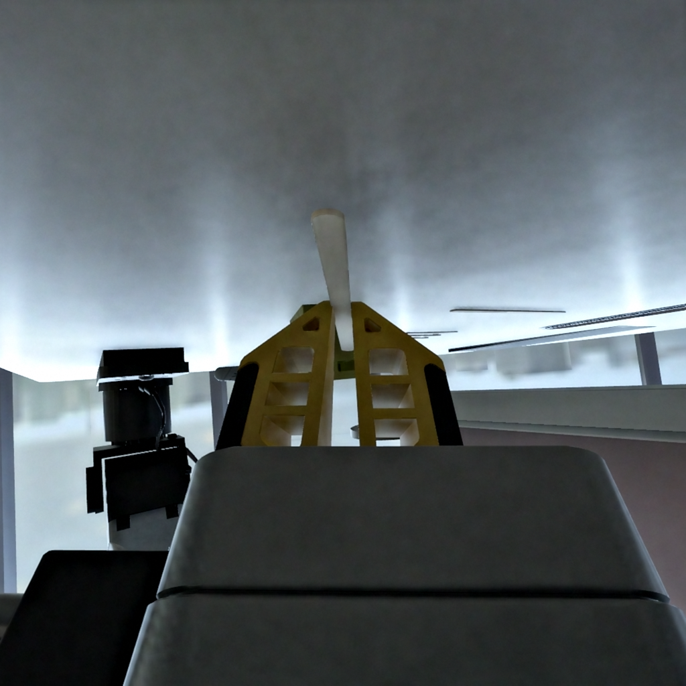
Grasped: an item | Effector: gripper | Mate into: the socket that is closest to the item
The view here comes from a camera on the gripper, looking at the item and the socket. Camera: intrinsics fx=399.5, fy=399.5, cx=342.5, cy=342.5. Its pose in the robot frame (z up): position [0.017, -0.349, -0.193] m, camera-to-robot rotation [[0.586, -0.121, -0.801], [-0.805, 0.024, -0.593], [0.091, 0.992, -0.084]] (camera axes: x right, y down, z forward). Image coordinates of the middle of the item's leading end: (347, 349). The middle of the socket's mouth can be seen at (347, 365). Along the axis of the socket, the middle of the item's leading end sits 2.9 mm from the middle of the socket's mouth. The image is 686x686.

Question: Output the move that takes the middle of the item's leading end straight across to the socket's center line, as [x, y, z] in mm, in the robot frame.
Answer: [-0.1, 0.2, 8.2]
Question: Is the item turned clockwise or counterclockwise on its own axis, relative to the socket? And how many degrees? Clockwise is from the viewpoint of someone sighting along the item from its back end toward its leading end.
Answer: clockwise, 6°
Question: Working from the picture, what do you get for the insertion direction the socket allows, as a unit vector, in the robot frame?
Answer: [-0.93, -0.37, 0.00]
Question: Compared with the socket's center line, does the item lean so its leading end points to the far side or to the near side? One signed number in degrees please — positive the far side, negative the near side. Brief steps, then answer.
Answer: Leading end at (347, 349)
50 mm back along its center line: (344, 327)
If it were straight, that would be at (379, 338)
The difference has a component of 29.6 px to the near side
At about 2.34 px/mm, that's 29.6 / 2.34 = 12.6 mm
Its back end leans asin(12.6 / 50) = 15° that way, so its leading end points to the far side
Answer: 15
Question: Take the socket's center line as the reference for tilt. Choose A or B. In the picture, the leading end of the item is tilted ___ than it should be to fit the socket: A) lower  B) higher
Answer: A
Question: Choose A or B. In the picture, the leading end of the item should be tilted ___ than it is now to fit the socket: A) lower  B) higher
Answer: B
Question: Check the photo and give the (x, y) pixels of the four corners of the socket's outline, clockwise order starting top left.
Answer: (337, 361), (356, 359), (357, 369), (338, 371)
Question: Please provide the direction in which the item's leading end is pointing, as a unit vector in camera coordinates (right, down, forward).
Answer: [0.04, 0.20, 0.98]
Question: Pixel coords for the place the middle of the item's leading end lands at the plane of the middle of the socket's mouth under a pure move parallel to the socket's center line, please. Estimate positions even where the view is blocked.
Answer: (346, 350)
